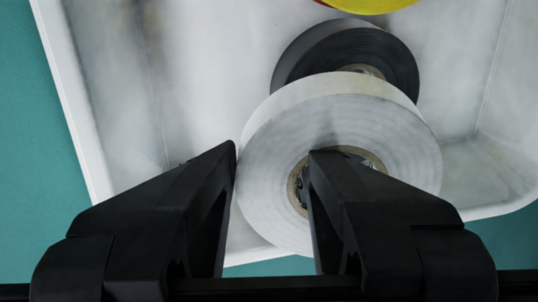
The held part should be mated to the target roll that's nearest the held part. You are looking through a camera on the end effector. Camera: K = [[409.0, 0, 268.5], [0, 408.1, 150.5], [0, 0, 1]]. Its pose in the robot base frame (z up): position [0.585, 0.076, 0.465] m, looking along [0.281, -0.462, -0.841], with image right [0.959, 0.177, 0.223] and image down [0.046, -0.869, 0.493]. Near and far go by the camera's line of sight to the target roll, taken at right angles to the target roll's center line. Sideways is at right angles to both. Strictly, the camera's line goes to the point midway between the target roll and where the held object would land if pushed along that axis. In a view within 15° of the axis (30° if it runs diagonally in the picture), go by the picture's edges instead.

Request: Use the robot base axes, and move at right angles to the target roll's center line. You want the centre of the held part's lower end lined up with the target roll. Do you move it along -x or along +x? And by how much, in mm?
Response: +x, 14.8 mm

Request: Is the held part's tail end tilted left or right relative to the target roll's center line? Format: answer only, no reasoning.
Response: left

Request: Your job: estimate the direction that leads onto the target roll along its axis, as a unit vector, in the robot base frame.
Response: [0.00, 0.00, -1.00]

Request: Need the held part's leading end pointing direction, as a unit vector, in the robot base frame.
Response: [0.22, 0.09, -0.97]

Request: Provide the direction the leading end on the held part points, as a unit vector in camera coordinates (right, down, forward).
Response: [0.01, -0.55, 0.84]

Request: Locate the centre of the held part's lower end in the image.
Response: (331, 159)

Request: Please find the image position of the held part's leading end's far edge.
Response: (378, 214)

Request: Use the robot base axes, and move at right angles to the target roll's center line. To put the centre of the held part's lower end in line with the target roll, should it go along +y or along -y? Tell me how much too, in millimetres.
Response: +y, 15.5 mm

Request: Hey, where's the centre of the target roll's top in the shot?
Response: (351, 103)
